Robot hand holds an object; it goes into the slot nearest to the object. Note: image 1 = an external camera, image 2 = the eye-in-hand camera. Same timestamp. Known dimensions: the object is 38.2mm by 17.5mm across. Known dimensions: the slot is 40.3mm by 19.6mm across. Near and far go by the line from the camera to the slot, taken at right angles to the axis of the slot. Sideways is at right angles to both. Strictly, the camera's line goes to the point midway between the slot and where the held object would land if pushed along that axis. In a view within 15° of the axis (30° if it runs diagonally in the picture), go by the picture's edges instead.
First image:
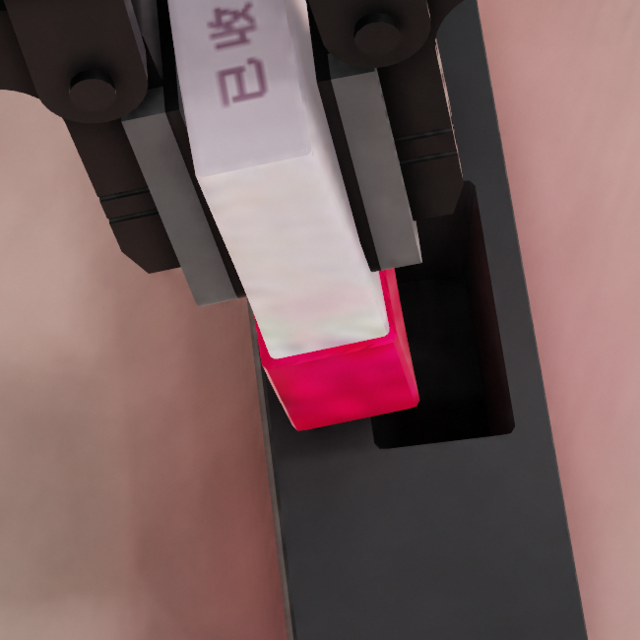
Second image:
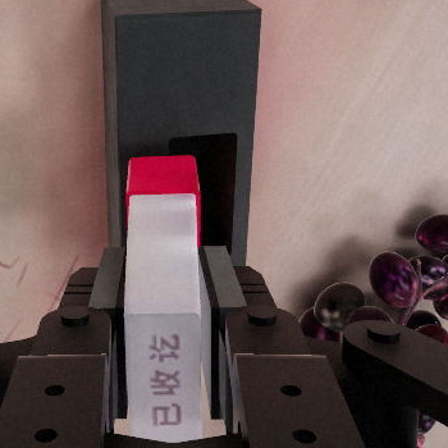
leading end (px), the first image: (336, 295)
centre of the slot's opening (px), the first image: (425, 311)
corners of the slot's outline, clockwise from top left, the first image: (338, 193), (474, 180), (516, 433), (374, 450)
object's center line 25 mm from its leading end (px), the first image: (302, 209)
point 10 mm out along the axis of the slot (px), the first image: (428, 278)
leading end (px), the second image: (163, 219)
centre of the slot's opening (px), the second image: (201, 199)
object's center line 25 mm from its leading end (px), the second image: (164, 269)
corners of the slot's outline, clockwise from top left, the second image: (168, 137), (237, 132), (231, 256), (167, 262)
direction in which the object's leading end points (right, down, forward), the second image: [0.04, -0.37, 0.93]
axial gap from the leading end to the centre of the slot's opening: 8.8 mm
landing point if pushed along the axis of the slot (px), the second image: (157, 204)
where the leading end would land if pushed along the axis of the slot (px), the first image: (336, 324)
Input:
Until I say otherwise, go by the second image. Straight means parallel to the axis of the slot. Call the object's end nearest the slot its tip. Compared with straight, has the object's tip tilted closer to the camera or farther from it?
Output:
Farther from the camera.
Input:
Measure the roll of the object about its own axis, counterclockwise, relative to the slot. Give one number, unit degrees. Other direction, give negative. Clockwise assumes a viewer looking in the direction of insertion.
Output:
1
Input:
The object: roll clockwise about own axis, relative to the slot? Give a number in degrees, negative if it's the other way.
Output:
-1
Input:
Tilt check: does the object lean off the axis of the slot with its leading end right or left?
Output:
right
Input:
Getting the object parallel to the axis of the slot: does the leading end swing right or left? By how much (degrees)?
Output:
9° left
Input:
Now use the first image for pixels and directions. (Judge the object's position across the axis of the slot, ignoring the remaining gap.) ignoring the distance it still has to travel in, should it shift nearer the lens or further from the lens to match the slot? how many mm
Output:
further from the lens, 2.5 mm
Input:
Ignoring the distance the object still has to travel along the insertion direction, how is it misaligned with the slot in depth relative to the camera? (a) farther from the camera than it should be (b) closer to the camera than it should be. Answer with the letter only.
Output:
b
